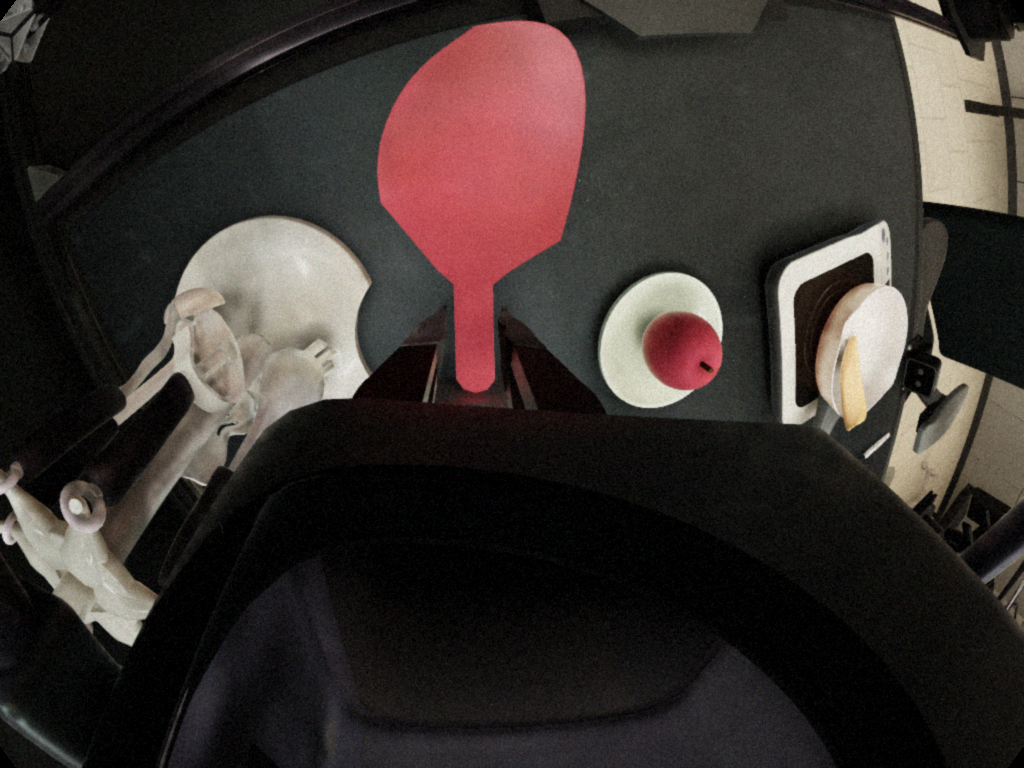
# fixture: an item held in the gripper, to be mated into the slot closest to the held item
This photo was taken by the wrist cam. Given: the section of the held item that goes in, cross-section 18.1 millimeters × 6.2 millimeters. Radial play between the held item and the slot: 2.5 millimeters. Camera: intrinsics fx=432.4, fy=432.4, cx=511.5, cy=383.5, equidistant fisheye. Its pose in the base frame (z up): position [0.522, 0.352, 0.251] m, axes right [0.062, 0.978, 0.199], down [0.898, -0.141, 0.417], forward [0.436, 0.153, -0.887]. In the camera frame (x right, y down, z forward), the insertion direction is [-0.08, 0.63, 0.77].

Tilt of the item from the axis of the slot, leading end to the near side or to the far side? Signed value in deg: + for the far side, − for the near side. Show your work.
If it were straight, the item would be seen about 39° from end-on
It's seen about 34° from end-on
Its rear end leans 39 - 34 = 5° to the near side, so its leading end points to the far side
Final answer: 5

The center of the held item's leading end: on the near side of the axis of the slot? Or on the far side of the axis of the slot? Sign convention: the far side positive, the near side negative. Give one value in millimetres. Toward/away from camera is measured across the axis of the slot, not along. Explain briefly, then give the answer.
Leading end at (474, 387), slot at (472, 413)
Gap along the axis ≈ 1.6 mm
Pushed straight in, it lands at (474, 389)
Its miss has a component of 24.3 px to the far side
Scale that way ≈ 1.7 px/mm
Offset = 24.3 / 1.7 = 14.3 mm
Final answer: 14.3

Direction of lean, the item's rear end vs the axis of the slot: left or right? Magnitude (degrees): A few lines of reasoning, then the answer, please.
Leading end at (474, 387)
50 mm back along its center line: (479, 315)
If it were straight, that would be at (477, 308)
The difference has a component of 2.2 px right
At about 2.55 px/mm, that's 2.2 / 2.55 = 0.9 mm
Its rear end leans asin(0.9 / 50) = 1° that way, so its leading end points left
Final answer: 1° right

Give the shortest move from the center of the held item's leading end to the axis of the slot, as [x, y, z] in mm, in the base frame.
[6.0, -3.2, 12.6]

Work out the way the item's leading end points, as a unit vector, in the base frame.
[0.86, -0.06, -0.51]

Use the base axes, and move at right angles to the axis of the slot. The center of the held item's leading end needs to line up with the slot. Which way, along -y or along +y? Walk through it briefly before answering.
Move right ≈ -0.8 mm, along [0.12, 0.98, 0.13]
Move to the far side ≈ -14.3 mm, along [-0.43, 0.17, -0.89]
y: -0.8 × 0.98 + -14.3 × 0.17 = -3.2 mm
Final answer: -y

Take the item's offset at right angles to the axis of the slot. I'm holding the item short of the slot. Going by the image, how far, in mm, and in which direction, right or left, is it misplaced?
0.8 mm, right

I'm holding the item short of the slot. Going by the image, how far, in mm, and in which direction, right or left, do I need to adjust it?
0.8 mm, left

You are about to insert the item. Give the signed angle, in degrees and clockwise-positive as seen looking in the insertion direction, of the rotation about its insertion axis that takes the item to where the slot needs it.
-9°

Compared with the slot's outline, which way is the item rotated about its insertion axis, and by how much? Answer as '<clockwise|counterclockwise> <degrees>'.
clockwise 9
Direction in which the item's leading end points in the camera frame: [-0.10, 0.57, 0.82]
